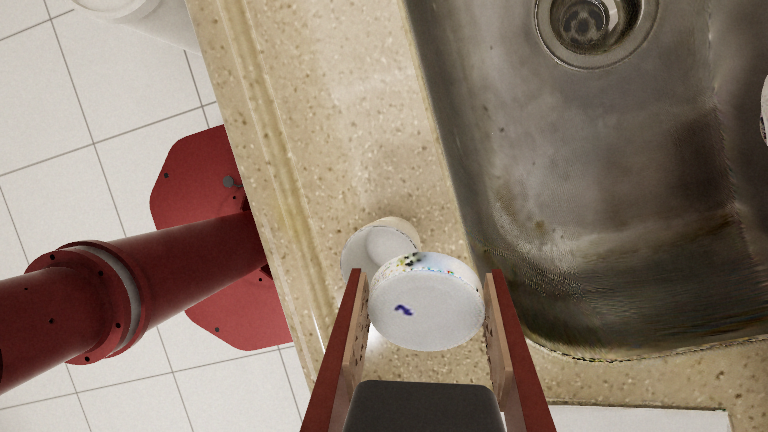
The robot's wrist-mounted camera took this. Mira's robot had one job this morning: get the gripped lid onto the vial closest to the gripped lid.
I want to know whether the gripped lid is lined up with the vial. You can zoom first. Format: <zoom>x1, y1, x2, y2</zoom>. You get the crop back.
<zoom>300, 162, 570, 432</zoom>
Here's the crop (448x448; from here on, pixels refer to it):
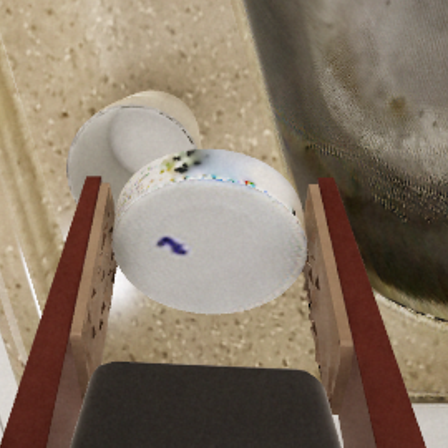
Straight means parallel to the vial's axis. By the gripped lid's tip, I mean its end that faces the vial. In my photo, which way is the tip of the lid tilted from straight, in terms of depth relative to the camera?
Toward the camera
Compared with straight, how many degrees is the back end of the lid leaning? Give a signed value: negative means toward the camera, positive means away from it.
+24°
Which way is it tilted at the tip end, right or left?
left
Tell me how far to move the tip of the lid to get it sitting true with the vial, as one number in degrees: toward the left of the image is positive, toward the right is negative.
-8°
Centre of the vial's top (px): (133, 172)
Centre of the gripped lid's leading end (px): (208, 220)
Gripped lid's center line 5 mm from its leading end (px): (208, 236)
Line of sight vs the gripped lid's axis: 45°
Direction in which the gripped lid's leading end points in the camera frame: [0.09, -0.54, 0.84]
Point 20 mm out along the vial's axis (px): (122, 192)
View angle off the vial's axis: 17°
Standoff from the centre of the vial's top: 28.8 mm
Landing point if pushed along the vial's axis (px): (210, 185)
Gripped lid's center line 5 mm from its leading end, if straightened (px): (207, 228)
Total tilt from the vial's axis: 26°
